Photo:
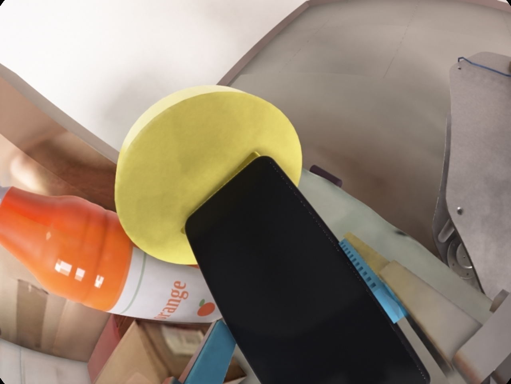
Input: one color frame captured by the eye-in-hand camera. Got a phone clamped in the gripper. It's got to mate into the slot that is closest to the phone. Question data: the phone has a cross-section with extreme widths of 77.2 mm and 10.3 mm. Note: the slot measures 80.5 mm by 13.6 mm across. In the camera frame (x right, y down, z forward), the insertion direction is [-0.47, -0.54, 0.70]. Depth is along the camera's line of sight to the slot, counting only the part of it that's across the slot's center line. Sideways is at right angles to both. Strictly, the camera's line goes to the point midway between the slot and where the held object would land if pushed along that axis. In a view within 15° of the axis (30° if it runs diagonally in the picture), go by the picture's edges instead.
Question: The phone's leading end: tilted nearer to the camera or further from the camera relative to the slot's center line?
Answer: Nearer
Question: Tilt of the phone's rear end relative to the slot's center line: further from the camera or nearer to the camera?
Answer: Further
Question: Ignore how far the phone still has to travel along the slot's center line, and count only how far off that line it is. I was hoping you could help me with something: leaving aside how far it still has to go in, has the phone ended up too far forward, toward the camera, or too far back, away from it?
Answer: forward
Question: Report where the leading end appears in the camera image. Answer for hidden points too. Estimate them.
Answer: [222, 190]
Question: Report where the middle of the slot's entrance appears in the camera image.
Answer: [220, 196]
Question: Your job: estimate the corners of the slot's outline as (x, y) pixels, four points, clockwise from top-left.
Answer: [254, 149], [264, 160], [192, 237], [178, 231]
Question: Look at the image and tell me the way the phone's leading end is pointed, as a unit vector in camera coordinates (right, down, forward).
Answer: [-0.48, -0.71, 0.52]
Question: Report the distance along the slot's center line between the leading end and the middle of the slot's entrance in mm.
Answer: 6.0 mm
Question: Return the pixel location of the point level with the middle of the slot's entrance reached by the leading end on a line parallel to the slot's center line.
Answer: [219, 185]
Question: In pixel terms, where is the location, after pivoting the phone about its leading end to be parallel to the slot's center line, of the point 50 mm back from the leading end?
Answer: [259, 242]
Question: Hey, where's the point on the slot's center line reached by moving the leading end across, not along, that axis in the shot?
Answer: [223, 201]
